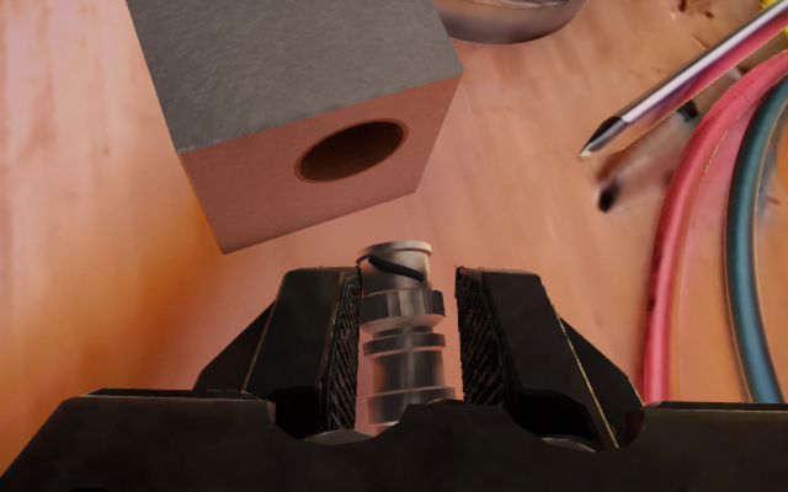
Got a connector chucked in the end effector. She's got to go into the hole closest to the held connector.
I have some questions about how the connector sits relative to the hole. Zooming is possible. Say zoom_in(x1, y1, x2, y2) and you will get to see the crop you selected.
zoom_in(170, 0, 640, 470)
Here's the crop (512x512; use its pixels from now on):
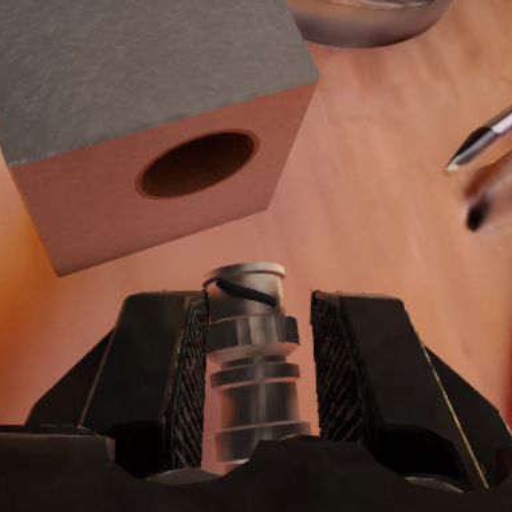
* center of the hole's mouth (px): (198, 166)
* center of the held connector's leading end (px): (242, 274)
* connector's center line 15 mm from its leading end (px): (254, 369)
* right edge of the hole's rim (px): (254, 143)
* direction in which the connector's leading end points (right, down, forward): [-0.11, -0.96, 0.26]
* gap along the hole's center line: 19.9 mm
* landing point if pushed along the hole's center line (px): (198, 164)

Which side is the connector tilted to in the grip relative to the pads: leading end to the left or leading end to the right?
left

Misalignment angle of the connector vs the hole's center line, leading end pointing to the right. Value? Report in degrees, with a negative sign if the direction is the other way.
15

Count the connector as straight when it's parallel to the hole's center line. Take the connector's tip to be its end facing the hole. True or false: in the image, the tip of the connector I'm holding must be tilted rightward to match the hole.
False
